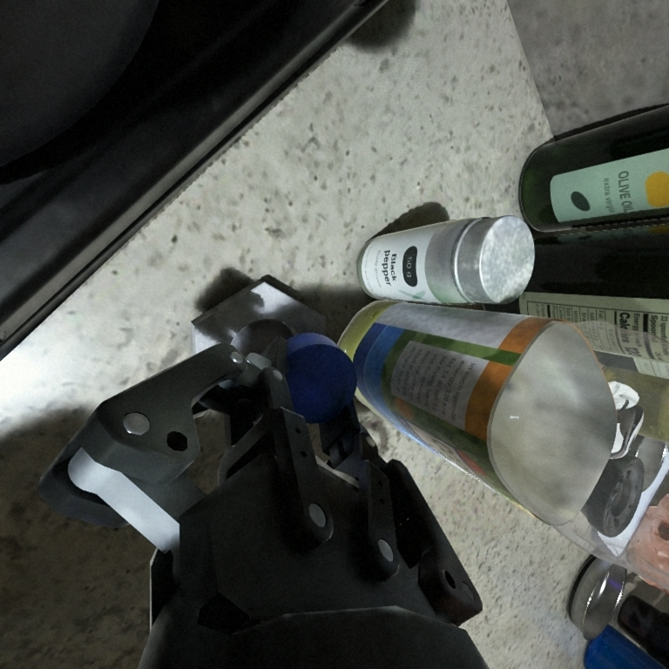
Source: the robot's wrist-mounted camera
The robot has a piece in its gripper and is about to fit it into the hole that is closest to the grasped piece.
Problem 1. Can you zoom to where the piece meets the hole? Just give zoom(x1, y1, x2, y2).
zoom(210, 250, 410, 450)
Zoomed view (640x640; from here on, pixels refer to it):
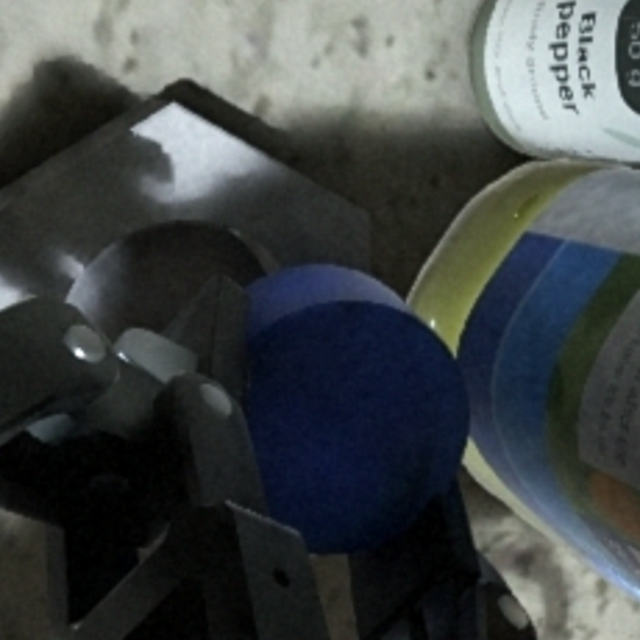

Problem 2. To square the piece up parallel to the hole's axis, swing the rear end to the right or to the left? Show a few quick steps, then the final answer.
Leading end at (311, 378)
20 mm back along its center line: (335, 420)
If it were straight, that would be at (361, 410)
The difference has a component of 25.1 px to the left
At about 5.76 px/mm, that's 25.1 / 5.76 = 4.4 mm
Its rear end leans asin(4.4 / 20) = 13° that way, so its leading end points to the right
Final answer: right

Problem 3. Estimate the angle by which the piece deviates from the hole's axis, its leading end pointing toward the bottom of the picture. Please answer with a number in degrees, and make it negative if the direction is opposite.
-3

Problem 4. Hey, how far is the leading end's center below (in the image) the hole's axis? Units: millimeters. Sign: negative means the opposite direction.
3.7
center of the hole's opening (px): (184, 345)
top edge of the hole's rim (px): (179, 219)
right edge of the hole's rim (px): (302, 331)
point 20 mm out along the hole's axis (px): (219, 372)
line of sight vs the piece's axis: 23 deg
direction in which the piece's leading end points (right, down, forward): [-0.27, -0.24, 0.93]
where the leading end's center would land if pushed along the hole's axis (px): (273, 353)
